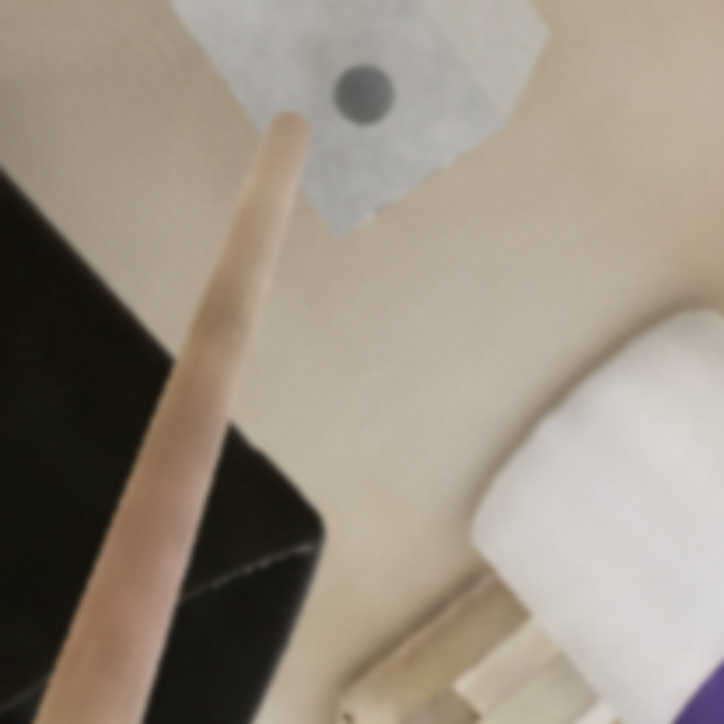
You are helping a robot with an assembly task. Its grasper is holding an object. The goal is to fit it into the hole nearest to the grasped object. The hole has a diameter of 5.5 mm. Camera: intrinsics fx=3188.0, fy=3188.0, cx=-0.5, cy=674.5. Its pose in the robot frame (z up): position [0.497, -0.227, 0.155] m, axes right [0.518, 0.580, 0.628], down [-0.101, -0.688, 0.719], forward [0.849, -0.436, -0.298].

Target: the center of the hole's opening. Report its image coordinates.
(364, 94)
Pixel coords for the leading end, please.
(290, 130)
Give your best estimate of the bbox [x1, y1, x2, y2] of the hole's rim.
[334, 64, 394, 125]
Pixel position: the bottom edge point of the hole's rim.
(362, 125)
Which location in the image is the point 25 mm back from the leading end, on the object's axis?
(258, 223)
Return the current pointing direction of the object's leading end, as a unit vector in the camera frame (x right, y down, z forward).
[0.18, -0.45, 0.88]
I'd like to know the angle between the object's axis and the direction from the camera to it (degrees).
18°
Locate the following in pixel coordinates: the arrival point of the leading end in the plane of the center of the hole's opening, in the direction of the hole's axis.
(305, 110)
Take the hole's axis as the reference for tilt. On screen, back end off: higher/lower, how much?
Lower, 5°
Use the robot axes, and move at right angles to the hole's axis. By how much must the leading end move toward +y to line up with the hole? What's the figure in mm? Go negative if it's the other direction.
+4
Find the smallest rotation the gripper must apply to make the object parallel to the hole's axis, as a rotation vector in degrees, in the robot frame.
[-1, -6, -2]
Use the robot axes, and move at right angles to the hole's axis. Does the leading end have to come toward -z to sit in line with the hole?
no
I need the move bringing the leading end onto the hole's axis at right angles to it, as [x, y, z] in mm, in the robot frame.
[1.2, 4.5, 2.9]
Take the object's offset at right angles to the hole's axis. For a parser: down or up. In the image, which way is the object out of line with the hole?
down
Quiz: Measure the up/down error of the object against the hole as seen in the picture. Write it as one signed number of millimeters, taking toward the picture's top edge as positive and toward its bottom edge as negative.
-2 mm
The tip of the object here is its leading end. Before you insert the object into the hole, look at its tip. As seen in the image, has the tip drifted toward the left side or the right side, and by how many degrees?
The left side, 4 degrees
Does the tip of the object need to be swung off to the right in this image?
Yes.
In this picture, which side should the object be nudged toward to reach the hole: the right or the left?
It should be nudged toward the right.
